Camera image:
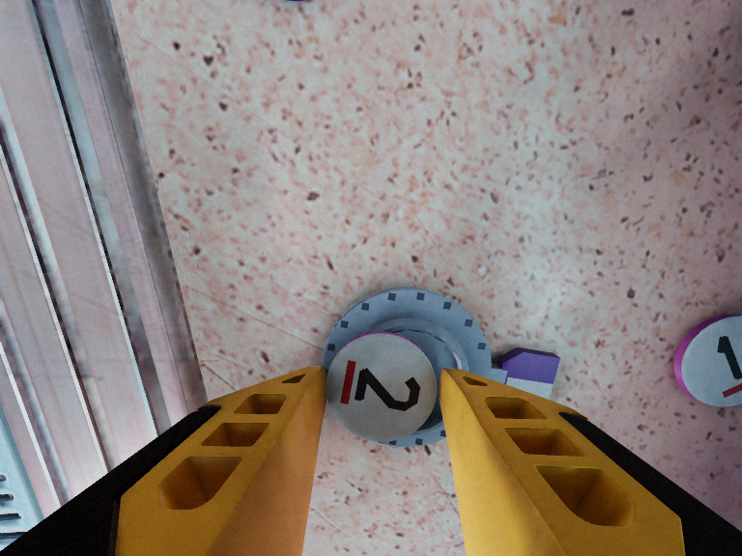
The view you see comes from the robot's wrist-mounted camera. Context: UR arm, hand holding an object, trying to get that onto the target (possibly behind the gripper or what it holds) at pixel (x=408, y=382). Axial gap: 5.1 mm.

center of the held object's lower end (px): (380, 384)
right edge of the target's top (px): (469, 375)
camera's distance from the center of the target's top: 10.8 cm
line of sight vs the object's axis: 26 degrees
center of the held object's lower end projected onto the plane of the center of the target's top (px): (380, 376)

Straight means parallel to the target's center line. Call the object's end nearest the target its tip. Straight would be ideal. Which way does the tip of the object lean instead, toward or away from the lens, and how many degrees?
Away from the lens, 5°

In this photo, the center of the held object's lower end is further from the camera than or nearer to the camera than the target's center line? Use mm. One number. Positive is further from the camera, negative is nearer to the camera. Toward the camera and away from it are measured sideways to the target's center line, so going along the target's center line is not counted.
-3.6

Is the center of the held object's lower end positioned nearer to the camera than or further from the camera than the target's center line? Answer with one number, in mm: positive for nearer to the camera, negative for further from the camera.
3.6

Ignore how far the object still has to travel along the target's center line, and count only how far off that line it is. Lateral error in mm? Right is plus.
-10.4 mm

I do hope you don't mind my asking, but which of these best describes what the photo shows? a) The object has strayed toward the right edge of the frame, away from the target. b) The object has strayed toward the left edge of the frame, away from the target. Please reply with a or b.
b
